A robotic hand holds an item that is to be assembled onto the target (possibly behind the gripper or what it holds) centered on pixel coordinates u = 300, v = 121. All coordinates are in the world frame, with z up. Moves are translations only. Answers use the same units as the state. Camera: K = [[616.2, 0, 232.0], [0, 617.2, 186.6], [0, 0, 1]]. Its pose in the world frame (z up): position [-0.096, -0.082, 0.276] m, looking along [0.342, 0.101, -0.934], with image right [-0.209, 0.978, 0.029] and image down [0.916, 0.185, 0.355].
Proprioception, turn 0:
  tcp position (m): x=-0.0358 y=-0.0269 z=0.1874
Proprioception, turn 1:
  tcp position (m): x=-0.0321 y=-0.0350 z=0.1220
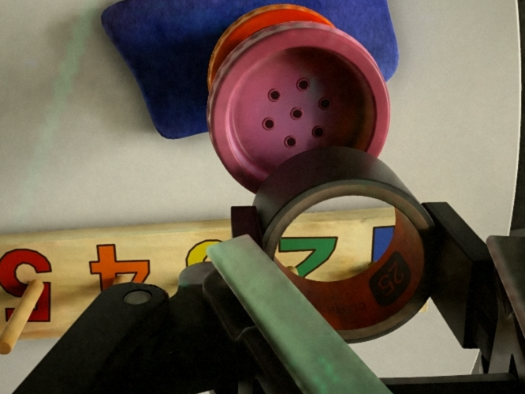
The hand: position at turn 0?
x=-0.0358 y=-0.0269 z=0.1874

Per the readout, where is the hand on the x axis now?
-0.0321

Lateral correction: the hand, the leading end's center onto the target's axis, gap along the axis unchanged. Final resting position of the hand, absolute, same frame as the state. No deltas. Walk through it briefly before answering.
Now at x=-0.0321 y=-0.0350 z=0.1220
Move by x=-0.0266 y=-0.0152 z=0.0000
x: -0.0321 - 0.0266 = -0.0587
y: -0.0350 - 0.0152 = -0.0502
z: 0.1220 + 0.0000 = 0.1220
=> x=-0.0587 y=-0.0502 z=0.1220

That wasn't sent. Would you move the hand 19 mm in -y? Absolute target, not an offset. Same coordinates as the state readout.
x=-0.0321 y=-0.0540 z=0.1220
